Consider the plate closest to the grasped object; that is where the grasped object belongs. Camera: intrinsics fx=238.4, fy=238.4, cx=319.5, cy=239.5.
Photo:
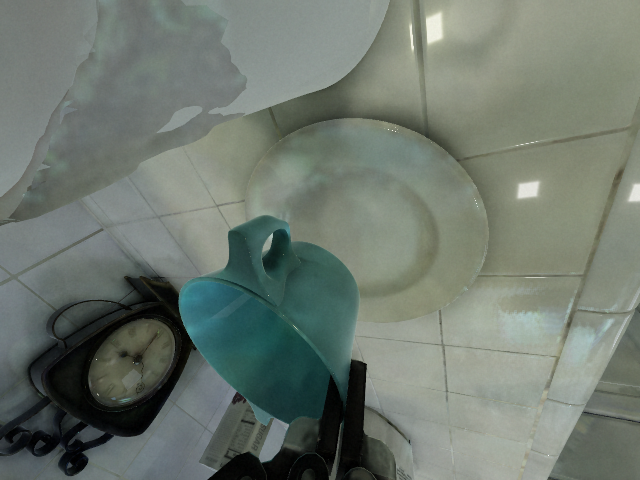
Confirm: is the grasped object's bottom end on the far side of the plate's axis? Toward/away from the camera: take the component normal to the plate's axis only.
no
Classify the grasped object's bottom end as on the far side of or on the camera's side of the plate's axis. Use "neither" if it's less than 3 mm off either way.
camera's side
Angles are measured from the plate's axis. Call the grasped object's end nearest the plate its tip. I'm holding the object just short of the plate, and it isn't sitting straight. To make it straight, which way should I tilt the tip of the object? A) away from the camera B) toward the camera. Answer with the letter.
B
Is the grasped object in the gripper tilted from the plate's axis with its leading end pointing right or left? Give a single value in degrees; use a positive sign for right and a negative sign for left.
9
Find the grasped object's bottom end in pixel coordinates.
(313, 282)
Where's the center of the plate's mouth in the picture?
(349, 249)
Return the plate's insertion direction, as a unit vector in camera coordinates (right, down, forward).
[0.32, -0.57, 0.75]
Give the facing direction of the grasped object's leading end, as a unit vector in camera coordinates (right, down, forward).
[0.45, -0.47, 0.76]
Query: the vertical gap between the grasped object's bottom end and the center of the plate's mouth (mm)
60.8 mm
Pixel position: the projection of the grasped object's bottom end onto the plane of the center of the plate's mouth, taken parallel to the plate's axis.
(337, 234)
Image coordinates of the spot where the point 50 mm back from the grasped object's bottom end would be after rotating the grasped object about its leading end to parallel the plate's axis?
(282, 349)
